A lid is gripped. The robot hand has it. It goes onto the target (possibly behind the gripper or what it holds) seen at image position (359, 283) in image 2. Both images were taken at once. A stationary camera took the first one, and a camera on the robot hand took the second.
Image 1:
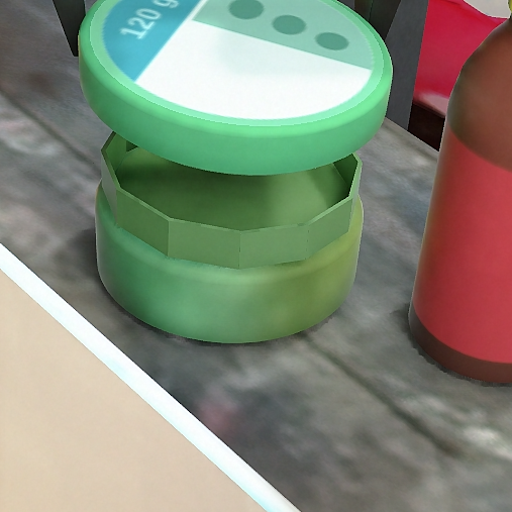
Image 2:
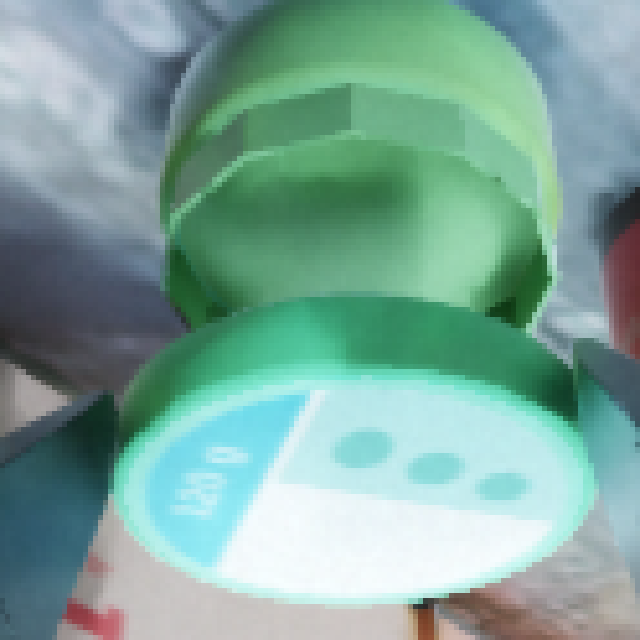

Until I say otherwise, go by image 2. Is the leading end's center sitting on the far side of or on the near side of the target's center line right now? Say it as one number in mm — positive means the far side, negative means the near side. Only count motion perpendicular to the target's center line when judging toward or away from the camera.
+8.2
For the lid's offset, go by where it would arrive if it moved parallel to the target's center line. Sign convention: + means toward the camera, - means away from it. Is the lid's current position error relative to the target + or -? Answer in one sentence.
The error is -.
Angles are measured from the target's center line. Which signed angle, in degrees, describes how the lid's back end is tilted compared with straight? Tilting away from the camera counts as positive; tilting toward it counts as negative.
+3°
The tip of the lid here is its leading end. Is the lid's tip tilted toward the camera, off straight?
Yes.
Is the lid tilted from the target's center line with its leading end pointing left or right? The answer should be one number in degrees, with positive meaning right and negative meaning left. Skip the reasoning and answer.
-1
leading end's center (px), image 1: x=238, y=88
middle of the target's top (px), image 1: x=236, y=156
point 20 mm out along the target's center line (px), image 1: x=238, y=102
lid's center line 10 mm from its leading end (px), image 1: x=240, y=59
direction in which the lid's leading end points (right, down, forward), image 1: [-0.23, 0.72, 0.65]
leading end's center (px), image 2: x=355, y=430
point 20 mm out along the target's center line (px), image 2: x=358, y=361
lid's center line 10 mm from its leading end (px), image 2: x=355, y=477
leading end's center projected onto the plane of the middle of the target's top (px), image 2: x=356, y=309
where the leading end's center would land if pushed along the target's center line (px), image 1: x=234, y=170
